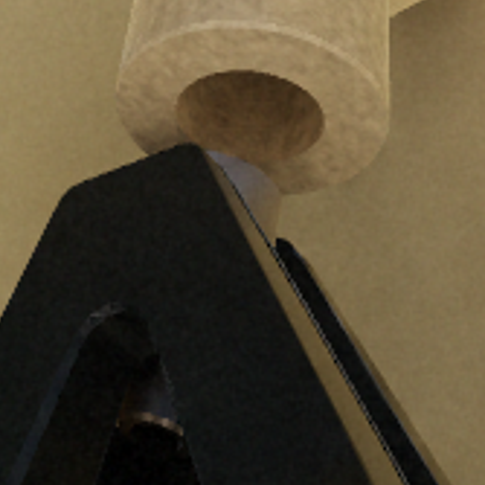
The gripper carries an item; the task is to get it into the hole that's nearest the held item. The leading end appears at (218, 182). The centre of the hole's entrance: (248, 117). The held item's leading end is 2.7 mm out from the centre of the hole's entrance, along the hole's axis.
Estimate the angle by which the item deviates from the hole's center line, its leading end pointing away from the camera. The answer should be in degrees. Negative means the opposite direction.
-2

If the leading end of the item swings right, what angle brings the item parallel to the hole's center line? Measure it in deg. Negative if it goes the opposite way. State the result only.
-6

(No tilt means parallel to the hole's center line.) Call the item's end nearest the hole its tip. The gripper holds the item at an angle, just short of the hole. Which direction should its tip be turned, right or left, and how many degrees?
Left, 6 degrees

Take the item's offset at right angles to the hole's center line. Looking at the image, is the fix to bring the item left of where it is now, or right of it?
The fix is to bring it right.

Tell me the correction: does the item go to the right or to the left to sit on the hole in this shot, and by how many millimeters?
To the right, 2.0 millimeters

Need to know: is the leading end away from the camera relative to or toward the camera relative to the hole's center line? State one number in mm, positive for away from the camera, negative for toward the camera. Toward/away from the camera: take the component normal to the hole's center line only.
6.6

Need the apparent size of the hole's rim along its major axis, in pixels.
151 px

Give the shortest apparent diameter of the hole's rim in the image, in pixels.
90 px

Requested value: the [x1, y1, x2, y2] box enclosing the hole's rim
[174, 70, 324, 161]

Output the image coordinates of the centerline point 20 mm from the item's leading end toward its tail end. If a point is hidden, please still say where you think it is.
(165, 395)

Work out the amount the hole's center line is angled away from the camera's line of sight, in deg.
53 degrees

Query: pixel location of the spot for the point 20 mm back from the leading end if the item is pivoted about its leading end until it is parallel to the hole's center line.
(192, 397)

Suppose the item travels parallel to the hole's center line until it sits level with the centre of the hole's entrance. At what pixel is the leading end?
(221, 157)
